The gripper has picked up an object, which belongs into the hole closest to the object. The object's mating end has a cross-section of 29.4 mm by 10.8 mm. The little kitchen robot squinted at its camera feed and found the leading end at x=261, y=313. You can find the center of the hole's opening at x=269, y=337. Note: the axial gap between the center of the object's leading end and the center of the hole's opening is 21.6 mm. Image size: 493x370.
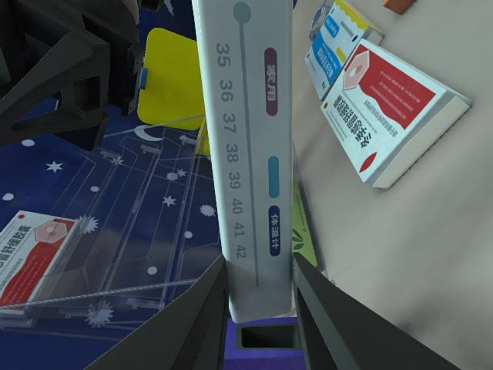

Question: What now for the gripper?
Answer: Tilt the object's rear end 10° towards the camera, pivoting on its leading end. Turn it 14° clockwise, as seen from its rear end. Shift the object 0.3 cm right. Then guide it straight in.
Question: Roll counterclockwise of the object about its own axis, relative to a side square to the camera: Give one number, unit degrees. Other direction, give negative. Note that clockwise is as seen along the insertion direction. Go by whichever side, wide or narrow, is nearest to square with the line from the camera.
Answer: 14
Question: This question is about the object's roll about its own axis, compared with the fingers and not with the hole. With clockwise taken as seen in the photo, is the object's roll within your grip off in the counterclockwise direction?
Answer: Yes
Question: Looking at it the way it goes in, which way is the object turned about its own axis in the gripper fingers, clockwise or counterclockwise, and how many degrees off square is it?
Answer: 15° counterclockwise
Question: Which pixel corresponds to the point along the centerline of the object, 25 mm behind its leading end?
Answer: x=258, y=271
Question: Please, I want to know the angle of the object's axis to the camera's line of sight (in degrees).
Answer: 42
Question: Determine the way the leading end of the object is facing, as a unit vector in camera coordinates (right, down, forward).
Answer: [0.06, 0.93, 0.35]
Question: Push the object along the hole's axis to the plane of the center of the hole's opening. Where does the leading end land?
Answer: x=262, y=337
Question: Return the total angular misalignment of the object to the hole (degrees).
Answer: 10
